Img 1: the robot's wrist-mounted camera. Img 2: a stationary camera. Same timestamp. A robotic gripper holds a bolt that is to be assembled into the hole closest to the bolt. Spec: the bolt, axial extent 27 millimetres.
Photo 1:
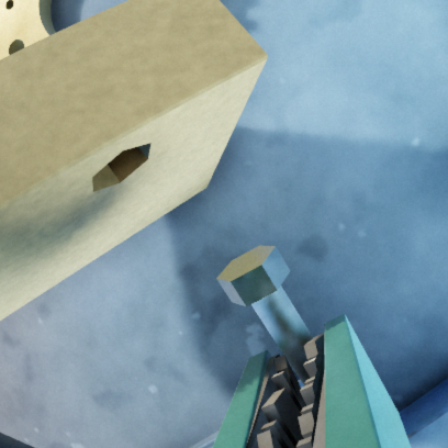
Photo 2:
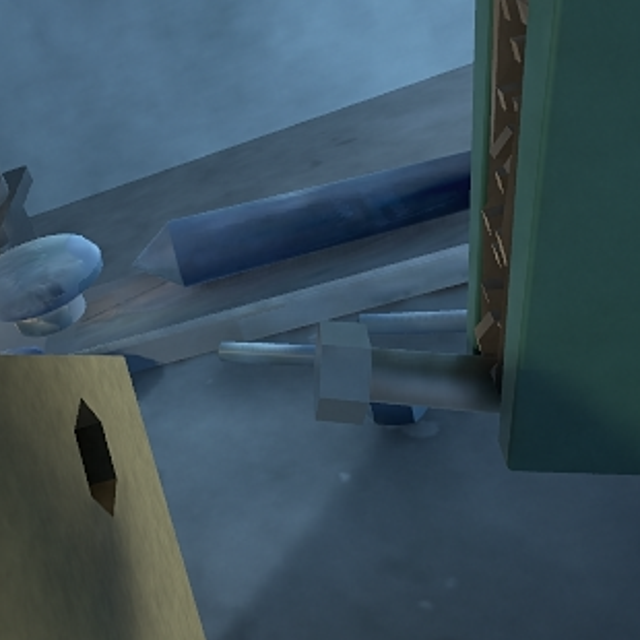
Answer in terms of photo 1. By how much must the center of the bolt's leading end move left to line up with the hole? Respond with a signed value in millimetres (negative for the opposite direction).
7.2
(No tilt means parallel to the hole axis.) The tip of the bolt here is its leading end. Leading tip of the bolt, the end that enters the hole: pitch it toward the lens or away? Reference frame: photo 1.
Away
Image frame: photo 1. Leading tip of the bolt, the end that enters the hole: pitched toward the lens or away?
Toward the lens
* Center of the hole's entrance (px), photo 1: (121, 167)
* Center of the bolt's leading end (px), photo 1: (245, 262)
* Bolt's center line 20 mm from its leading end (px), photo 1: (303, 353)
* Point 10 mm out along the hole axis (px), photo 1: (154, 213)
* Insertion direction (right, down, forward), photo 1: [-0.61, -0.77, 0.19]
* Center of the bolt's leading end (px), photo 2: (317, 369)
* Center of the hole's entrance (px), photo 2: (96, 456)
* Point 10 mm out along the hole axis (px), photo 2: (183, 432)
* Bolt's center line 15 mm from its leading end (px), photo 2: (462, 382)
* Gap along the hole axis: 25.7 mm
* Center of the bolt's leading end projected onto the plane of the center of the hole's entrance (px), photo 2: (105, 429)
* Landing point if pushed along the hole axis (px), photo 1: (154, 142)
